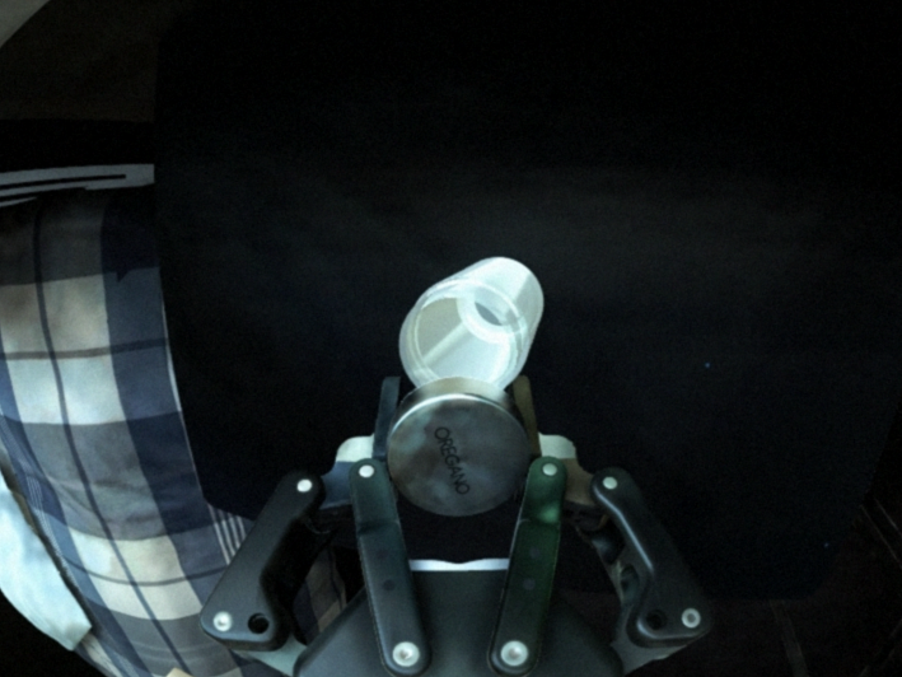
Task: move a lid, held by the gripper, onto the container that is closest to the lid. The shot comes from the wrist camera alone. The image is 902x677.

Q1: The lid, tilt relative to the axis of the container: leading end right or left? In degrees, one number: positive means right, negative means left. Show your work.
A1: Leading end at x=457, y=438
10 mm back along its center line: x=458, y=455
If it were straight, that would be at x=449, y=453
The difference has a component of 8.6 px right
At about 3.23 px/mm, that's 8.6 / 3.23 = 2.7 mm
Its rear end leans asin(2.7 / 10) = 16° that way, so its leading end points left
Answer: -16

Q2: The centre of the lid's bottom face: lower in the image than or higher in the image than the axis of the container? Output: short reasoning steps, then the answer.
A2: Leading end at x=457, y=438, container at x=456, y=351
Gap along the axis ≈ 6.1 mm
Pushed straight on, it lands at x=461, y=429
Its miss has a component of 78.1 px down in the image
Scale that way ≈ 2.86 px/mm
Offset = 78.1 / 2.86 = 27.3 mm
Answer: lower
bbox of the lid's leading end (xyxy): [389, 375, 524, 492]
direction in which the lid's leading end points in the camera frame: [0.00, -0.37, 0.93]
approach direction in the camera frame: [0.26, -0.31, 0.91]
